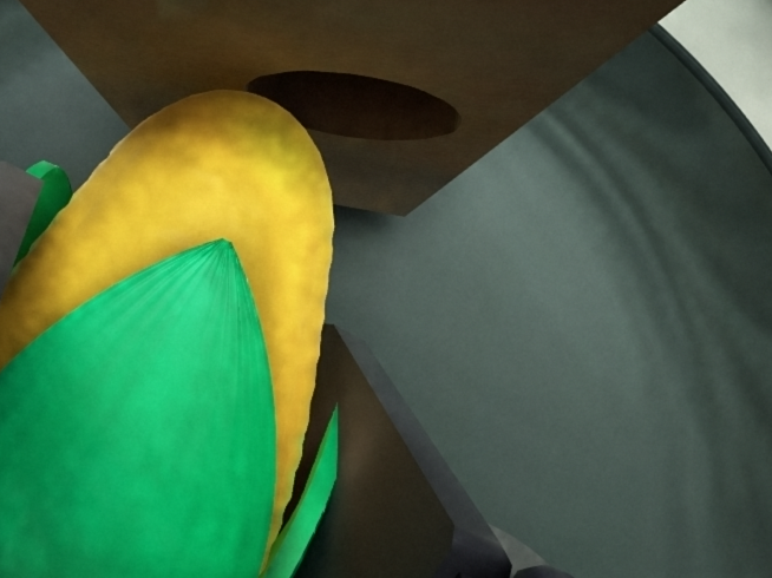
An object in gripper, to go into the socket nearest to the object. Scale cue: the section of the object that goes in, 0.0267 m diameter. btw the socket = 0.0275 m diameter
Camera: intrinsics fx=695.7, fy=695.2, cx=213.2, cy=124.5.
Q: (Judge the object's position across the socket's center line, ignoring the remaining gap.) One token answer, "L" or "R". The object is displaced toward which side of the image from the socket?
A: L

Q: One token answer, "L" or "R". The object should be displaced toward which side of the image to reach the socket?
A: R

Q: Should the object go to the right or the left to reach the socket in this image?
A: The right

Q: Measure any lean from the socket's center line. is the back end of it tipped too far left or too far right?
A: left

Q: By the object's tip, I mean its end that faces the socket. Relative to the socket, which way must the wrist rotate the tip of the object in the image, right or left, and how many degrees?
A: Left, 11 degrees

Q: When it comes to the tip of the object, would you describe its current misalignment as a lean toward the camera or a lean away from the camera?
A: Away

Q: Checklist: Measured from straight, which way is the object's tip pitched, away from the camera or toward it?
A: The tip is pitched 3° away from the camera.

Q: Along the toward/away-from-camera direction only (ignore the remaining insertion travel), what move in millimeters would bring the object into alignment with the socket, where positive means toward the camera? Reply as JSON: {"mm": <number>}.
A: {"mm": -2.2}
